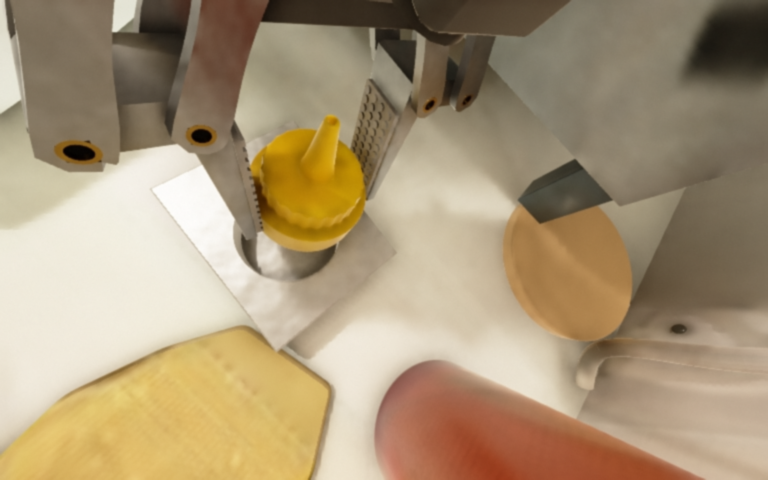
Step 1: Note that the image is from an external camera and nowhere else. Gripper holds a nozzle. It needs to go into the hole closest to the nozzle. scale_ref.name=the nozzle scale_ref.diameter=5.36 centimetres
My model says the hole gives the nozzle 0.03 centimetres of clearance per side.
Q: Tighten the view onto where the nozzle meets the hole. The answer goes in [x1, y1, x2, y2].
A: [190, 40, 470, 320]
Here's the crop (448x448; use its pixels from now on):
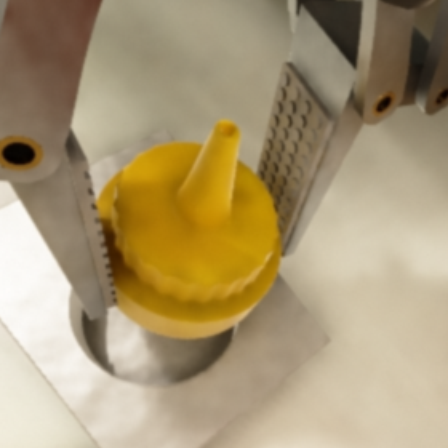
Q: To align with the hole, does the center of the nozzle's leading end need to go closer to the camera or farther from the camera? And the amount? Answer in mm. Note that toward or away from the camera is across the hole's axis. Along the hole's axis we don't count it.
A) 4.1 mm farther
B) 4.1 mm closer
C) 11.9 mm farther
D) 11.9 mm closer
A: D
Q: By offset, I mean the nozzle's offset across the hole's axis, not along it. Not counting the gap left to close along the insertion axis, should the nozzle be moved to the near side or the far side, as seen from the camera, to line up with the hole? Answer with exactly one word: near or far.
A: near
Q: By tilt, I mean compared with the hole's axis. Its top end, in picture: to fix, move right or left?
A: left
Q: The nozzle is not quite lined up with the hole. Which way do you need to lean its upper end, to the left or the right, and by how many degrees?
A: To the left, 8.3°
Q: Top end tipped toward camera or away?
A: away
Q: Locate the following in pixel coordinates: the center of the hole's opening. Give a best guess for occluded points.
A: (159, 304)
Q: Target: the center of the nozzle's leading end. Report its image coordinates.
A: (186, 261)
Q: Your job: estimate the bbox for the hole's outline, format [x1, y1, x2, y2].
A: [68, 229, 239, 385]
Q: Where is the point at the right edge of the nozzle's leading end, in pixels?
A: (262, 258)
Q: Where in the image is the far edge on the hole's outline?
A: (148, 229)
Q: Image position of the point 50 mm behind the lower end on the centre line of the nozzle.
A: (214, 173)
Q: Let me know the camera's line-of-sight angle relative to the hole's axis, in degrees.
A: 15.0°
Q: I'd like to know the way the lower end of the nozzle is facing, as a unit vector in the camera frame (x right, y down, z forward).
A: [-0.40, 0.27, 0.88]
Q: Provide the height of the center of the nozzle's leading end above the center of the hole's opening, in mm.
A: 6.4 mm
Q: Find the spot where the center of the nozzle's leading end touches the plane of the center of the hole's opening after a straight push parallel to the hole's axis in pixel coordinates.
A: (186, 267)
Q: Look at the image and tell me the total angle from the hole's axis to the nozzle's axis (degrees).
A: 8.6°
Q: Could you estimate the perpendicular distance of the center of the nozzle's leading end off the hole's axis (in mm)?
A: 16.0 mm
